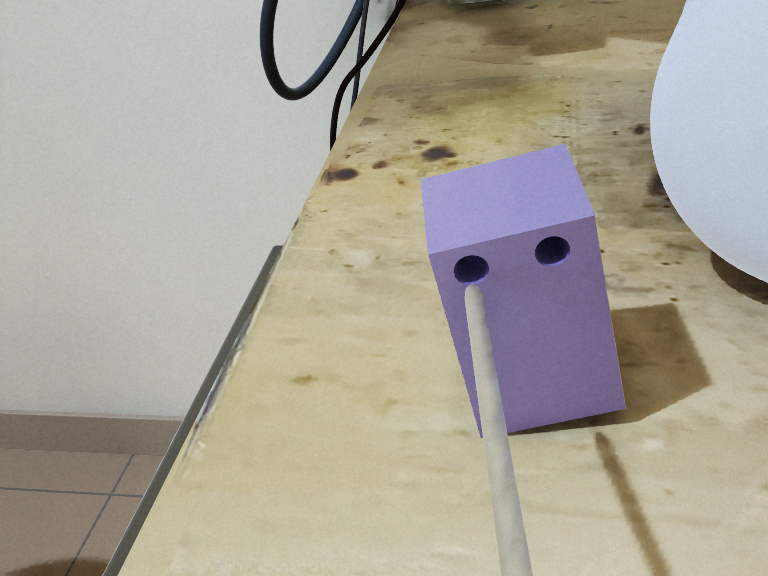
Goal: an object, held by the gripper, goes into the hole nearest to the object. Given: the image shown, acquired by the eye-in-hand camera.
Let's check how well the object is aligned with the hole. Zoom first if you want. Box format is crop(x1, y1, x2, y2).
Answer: crop(390, 210, 590, 410)
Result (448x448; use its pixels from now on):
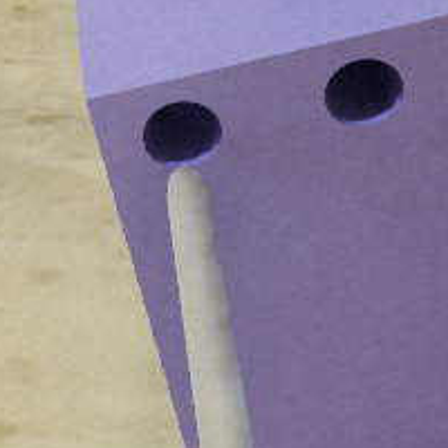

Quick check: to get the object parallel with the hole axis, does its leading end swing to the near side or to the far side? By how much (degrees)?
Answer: 12° to the near side

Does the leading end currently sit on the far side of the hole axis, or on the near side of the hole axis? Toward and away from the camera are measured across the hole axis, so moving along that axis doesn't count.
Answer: Near side

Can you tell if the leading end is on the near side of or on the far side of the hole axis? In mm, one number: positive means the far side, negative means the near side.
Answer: -4.6

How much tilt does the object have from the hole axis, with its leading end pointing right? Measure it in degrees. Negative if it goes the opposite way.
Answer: 0

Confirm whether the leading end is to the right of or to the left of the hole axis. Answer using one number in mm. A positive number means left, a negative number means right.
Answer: 0.6
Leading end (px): [183, 170]
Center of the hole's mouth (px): [182, 135]
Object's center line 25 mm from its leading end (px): [197, 259]
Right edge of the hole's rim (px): [222, 128]
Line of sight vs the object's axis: 22°
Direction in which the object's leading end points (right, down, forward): [0.03, -0.37, 0.93]
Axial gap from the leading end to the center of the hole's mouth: 14.5 mm
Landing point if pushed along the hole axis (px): [172, 104]
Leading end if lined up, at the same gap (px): [193, 202]
